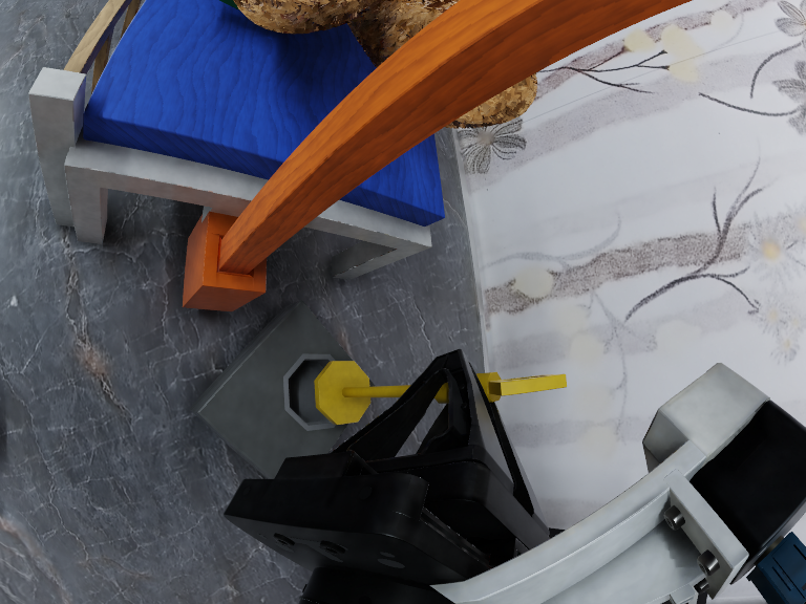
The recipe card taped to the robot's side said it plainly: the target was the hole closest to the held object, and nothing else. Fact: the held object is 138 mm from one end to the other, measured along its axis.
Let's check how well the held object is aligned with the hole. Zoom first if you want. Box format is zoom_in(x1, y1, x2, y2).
zoom_in(200, 160, 580, 540)
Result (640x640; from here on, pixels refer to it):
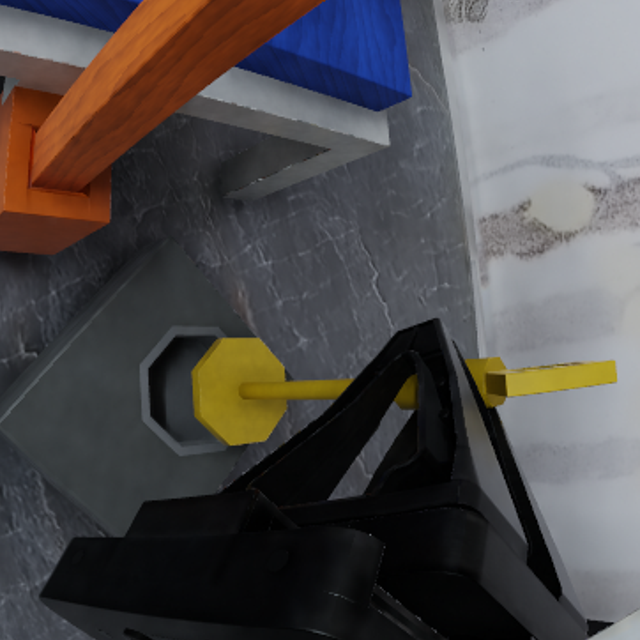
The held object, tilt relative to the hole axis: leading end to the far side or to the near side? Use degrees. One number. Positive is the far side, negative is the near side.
-1.2
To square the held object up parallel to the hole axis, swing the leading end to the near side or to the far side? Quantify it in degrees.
far side, 1.2°
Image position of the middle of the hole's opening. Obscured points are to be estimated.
(198, 390)
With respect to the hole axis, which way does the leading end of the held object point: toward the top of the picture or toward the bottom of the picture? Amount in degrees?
down, 0.5°
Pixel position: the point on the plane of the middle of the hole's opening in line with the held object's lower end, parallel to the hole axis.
(230, 390)
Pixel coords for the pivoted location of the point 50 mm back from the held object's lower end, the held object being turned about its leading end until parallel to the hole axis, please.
(330, 390)
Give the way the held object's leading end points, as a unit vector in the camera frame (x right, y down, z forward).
[-0.70, 0.19, 0.69]
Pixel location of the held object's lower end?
(237, 390)
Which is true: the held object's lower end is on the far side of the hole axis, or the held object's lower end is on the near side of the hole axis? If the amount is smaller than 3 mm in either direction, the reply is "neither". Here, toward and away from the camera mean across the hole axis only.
far side
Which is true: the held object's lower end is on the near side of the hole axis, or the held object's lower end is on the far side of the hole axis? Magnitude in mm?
far side, 13.6 mm
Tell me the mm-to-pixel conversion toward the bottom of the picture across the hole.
2.8
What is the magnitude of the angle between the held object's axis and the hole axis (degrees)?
1.3°
